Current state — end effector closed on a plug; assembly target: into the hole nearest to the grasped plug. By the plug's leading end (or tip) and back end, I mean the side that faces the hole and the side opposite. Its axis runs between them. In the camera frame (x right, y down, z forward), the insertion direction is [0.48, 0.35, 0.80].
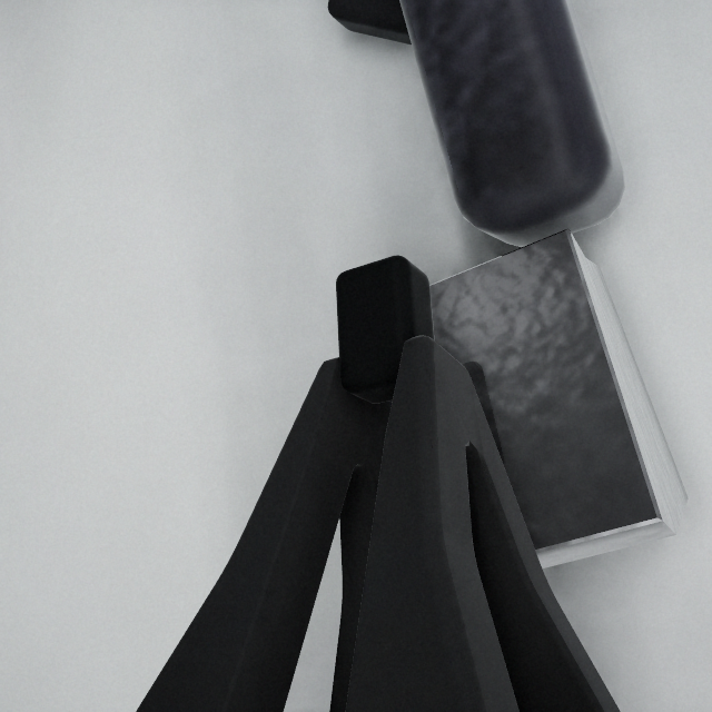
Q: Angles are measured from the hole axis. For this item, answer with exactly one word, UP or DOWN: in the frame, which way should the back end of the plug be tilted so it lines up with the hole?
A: UP
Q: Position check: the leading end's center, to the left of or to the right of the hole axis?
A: Right
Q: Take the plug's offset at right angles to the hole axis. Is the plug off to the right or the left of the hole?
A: It's off to the right.
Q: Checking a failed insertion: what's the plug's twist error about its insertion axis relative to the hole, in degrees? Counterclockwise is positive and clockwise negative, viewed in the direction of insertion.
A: -8°
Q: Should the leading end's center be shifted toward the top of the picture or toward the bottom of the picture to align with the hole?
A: Down
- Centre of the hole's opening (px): (454,424)
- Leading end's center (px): (402,340)
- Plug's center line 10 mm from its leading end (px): (369,319)
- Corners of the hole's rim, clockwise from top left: (407,383), (480,357), (506,470), (428,493)
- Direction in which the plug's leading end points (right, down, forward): [0.51, 0.28, 0.82]
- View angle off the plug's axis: 33°
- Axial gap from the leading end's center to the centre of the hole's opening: 29.7 mm
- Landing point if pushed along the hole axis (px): (474,401)
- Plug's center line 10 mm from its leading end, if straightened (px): (371,314)
